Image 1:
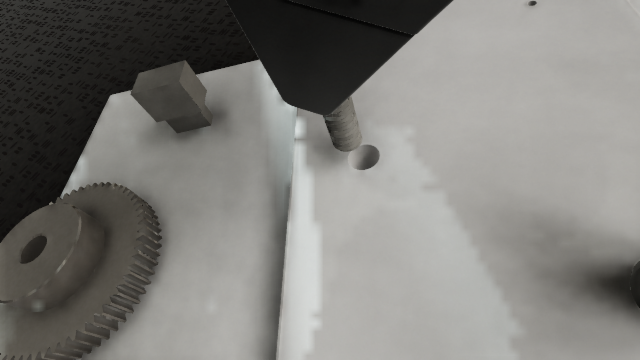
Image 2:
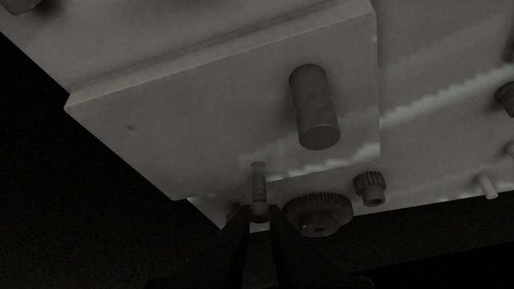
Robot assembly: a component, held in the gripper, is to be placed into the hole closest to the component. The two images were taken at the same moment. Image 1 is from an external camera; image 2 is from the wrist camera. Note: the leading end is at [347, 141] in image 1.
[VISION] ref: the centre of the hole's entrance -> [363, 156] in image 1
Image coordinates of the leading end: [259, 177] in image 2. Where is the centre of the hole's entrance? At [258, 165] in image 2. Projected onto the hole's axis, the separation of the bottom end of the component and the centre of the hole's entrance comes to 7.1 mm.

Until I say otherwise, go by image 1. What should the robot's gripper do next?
Shift the component 2.9 mm to the right and 1.4 mm toward the viewer. Then slide it straight in.
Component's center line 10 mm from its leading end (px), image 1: [339, 115]
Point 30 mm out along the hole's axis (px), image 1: [338, 77]
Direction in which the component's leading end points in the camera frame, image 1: [0.26, 0.56, 0.79]
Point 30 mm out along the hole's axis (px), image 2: [259, 208]
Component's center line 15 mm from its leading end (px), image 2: [259, 198]
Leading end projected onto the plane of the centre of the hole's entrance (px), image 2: [258, 168]
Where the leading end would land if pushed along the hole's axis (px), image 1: [353, 156]
